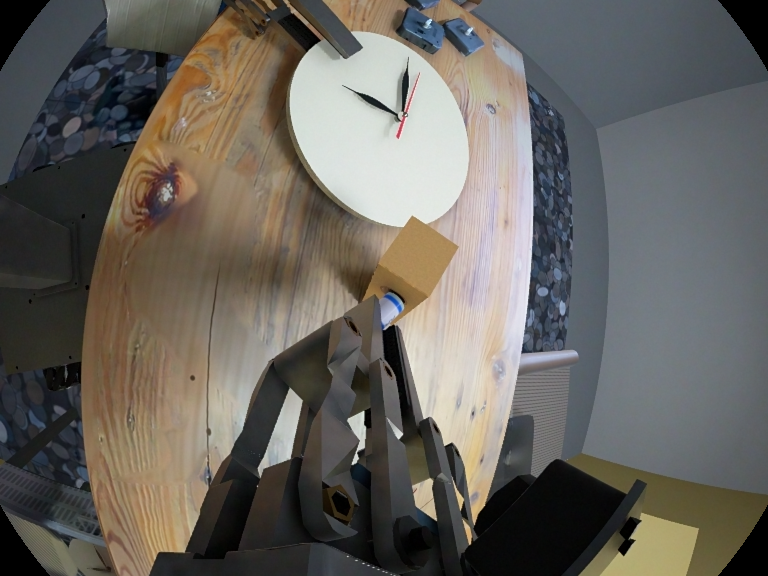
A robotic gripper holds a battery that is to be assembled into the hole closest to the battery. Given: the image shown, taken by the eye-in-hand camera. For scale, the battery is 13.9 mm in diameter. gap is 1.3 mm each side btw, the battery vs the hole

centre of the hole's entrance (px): (393, 295)
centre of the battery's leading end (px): (395, 300)
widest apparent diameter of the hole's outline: 27 px
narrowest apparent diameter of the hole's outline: 8 px
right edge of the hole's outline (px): (404, 302)
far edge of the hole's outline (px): (391, 298)
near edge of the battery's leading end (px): (398, 296)
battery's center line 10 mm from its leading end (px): (384, 311)
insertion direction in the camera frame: [0.53, -0.79, 0.31]
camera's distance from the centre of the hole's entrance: 18.8 cm
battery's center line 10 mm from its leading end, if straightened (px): (387, 314)
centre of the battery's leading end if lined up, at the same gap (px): (391, 299)
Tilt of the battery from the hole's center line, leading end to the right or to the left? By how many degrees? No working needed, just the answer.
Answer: right, 12°
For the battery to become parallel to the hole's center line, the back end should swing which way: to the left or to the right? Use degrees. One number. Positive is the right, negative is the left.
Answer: 12
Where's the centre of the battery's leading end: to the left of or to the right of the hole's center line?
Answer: right
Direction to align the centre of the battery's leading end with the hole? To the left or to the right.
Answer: left
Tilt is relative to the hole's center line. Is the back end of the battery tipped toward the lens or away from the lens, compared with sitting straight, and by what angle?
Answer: Toward the lens, 7°
